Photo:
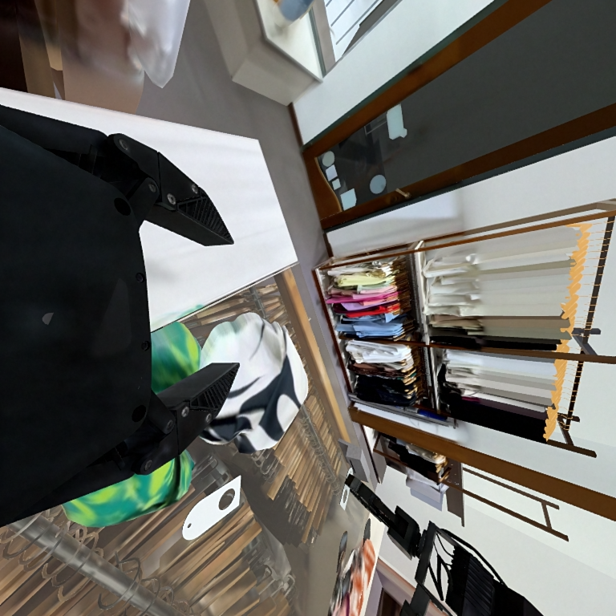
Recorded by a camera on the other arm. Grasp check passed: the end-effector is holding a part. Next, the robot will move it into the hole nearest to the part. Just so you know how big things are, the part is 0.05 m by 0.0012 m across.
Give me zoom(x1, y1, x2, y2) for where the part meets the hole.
zoom(310, 440, 410, 540)
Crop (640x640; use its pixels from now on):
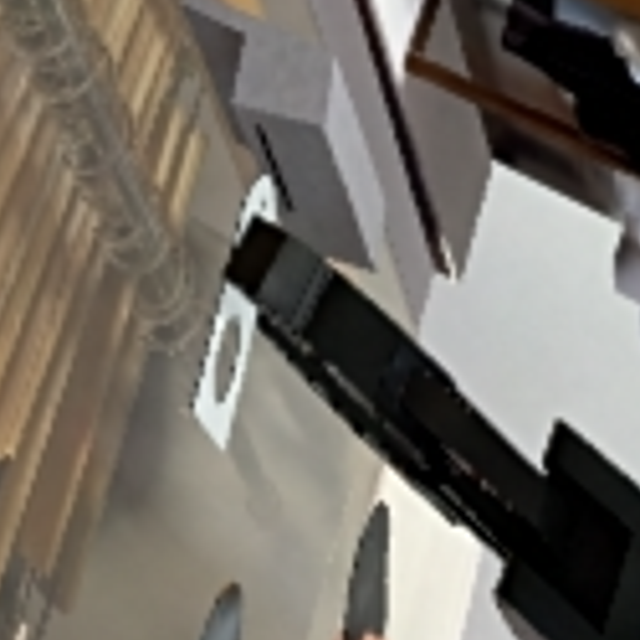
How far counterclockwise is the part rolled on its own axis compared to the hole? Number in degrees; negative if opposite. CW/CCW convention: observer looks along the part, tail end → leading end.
-2.5
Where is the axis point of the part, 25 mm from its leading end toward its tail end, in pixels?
[253, 244]
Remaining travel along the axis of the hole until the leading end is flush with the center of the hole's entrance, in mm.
2.4 mm
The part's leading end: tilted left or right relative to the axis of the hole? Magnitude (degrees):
Right, 4.4°
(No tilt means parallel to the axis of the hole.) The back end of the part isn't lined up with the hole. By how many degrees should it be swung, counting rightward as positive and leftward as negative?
+4.4°
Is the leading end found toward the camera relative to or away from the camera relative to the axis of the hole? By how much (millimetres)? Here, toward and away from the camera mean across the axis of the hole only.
Hard to tell from this view: somewhere between 1.0 mm toward and 19.0 mm away. I'd look again from closer, or from another side.
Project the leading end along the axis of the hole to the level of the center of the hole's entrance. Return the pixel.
[270, 173]
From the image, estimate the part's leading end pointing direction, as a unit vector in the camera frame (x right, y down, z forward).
[0.44, -0.56, 0.70]
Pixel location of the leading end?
[269, 179]
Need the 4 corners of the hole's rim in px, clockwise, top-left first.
[258, 133], [264, 134], [291, 204], [285, 202]
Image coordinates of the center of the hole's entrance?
[275, 169]
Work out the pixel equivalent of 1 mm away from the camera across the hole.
1.1
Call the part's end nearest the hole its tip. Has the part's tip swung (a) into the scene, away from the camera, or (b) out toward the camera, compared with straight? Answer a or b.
b
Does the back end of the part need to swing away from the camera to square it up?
No
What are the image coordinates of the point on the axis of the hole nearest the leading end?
[274, 175]
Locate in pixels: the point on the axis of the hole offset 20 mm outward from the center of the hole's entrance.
[266, 220]
